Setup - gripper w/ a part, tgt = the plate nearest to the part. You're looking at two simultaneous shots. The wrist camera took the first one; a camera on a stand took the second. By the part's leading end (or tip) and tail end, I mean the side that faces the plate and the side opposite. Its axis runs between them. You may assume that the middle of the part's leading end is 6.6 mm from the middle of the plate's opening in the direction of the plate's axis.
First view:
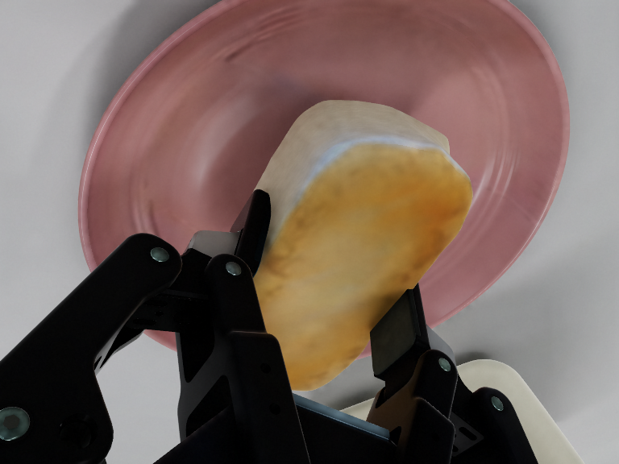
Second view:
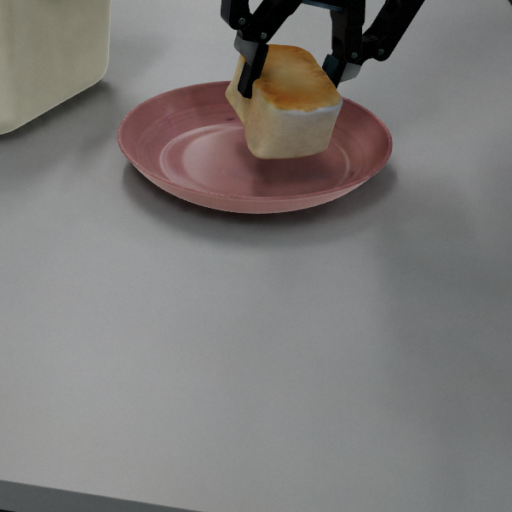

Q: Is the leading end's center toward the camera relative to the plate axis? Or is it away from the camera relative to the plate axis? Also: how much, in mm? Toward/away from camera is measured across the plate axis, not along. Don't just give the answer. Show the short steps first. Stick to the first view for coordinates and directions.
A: The first view: leading end at (312,226), plate at (342,228)
The second view: leading end at (275,121), plate at (251,130)
Let g be the gap along the axis, d the offset away from the first view's camera, and s the offset to the right in the first view
s ≈ -10.6 mm
In the first view it looks -5.6 mm out along the axis: 0.7 g + 0.71 d + 0.03 s = -5.6
In the second view it looks 17.0 mm across the axis (right is positive): -0.91 d - 0.41 s = 17.0
Solving: g = 6.6 mm, d = -13.9 mm
So: toward, 13.9 mm
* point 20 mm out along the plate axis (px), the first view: (356,262)
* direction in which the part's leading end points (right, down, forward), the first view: [-0.22, -0.57, 0.79]
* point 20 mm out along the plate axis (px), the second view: (253,105)
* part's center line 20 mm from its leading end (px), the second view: (280,96)
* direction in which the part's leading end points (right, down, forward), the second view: [-0.02, 0.77, 0.64]
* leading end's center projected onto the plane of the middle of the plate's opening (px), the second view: (274,129)
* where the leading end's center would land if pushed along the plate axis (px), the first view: (308,215)
